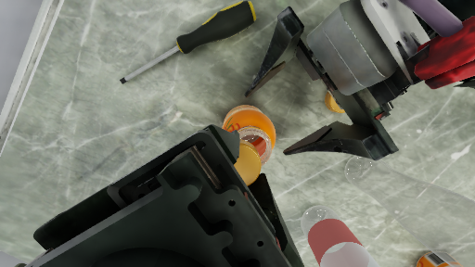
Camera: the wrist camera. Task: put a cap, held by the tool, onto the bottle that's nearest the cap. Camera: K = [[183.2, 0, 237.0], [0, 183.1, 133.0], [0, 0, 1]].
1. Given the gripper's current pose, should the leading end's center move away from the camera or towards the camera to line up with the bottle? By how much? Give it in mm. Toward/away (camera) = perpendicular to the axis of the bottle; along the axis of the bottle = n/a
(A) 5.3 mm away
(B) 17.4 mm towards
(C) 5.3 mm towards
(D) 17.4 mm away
C

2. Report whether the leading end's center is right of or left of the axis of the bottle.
left

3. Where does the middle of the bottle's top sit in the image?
(252, 151)

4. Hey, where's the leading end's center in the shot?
(236, 161)

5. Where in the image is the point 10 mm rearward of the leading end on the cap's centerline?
(237, 165)

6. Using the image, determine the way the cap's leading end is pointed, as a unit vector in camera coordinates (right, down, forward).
[-0.05, -0.20, 0.98]

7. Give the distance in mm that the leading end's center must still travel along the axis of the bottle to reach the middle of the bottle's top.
Unclear at this size: roughly 0 to 10 mm. A closer look would settle it.

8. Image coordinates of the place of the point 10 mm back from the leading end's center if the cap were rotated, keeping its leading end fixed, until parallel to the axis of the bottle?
(236, 165)

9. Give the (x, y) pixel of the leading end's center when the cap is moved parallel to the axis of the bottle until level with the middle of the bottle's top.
(236, 159)
